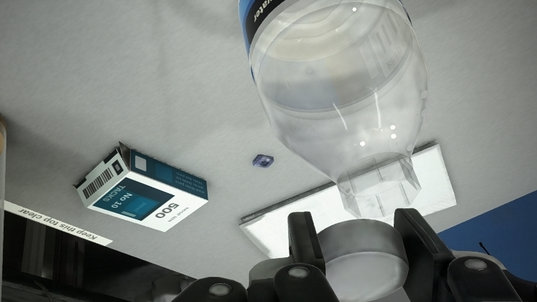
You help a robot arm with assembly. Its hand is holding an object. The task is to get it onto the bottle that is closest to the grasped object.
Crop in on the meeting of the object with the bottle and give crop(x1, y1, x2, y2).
crop(240, 82, 460, 302)
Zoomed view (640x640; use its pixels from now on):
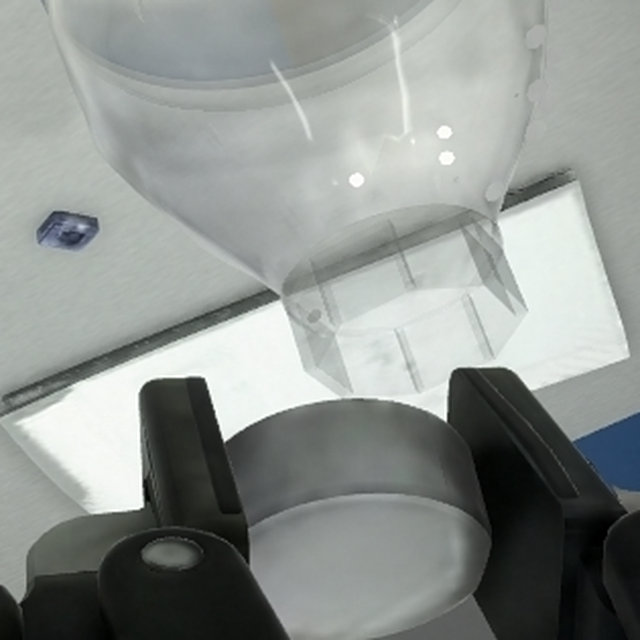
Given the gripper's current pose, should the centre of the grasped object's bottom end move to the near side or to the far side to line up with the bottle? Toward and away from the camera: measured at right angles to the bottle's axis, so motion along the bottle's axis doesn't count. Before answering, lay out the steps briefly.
Leading end at (332, 477), bottle at (416, 341)
Gap along the axis ≈ 9.1 mm
Pushed straight on, it lands at (310, 404)
Its miss has a component of 29.1 px to the far side
Scale that way ≈ 4.31 px/mm
Offset = 29.1 / 4.31 = 6.8 mm
Final answer: near side
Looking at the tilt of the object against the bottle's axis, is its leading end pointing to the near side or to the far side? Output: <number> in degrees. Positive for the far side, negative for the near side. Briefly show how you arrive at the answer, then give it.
Leading end at (332, 477)
10 mm back along its center line: (348, 558)
If it were straight, that would be at (358, 563)
The difference has a component of 5.9 px to the near side
At about 3.67 px/mm, that's 5.9 / 3.67 = 1.6 mm
Its back end leans asin(1.6 / 10) = 9° that way, so its leading end points to the far side
Final answer: 9
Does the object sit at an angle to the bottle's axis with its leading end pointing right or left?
right
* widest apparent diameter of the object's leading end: 278 px
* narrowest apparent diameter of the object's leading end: 154 px
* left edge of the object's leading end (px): (199, 506)
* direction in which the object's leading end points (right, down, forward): [-0.05, -0.71, 0.70]
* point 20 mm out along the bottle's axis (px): (476, 512)
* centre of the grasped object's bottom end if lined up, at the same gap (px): (442, 416)
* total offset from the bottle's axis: 14.5 mm
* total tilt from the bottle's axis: 10 degrees
